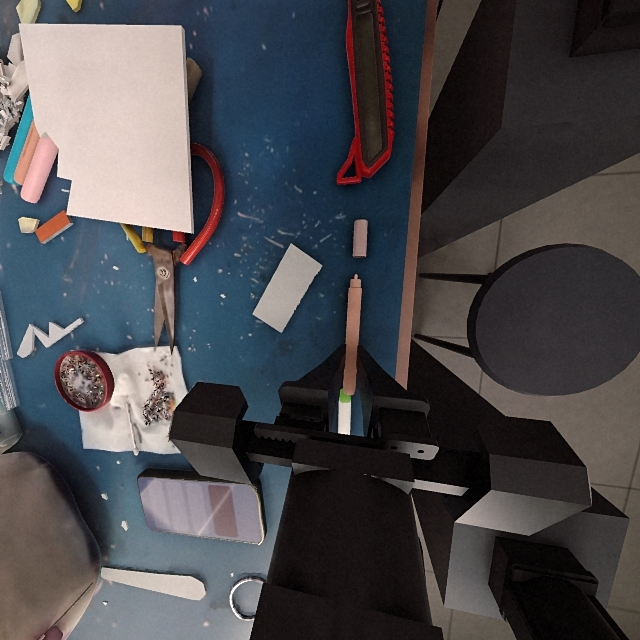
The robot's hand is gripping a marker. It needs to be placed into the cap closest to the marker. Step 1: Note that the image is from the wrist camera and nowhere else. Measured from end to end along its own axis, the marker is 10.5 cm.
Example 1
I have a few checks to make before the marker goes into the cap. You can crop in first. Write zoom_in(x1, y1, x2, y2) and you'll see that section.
zoom_in(310, 230, 410, 330)
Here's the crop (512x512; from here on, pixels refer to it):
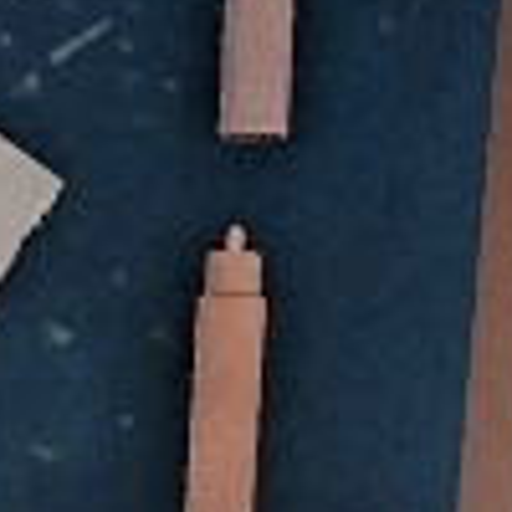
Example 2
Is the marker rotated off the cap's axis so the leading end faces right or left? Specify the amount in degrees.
Right, 1°
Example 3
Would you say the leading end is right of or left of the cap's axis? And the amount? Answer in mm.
Left, 2.2 mm
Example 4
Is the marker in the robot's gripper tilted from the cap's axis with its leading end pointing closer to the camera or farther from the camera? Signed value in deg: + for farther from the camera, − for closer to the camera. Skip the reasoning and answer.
7
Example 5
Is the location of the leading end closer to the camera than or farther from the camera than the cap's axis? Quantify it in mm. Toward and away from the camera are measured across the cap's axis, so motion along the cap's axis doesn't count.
Unclear from this view: probably between 7.0 mm closer and 16.0 mm farther. I'd look again from closer, or from another side.
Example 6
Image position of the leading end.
[236, 226]
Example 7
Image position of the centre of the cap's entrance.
[252, 137]
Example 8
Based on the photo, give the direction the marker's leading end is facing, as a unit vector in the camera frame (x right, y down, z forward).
[0.05, -1.00, -0.04]
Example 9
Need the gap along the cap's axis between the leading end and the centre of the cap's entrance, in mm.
14.8 mm
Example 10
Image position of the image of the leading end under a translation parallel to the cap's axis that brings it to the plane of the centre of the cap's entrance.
[239, 136]
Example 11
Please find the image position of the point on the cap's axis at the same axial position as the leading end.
[249, 227]
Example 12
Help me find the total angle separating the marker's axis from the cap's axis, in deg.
7°
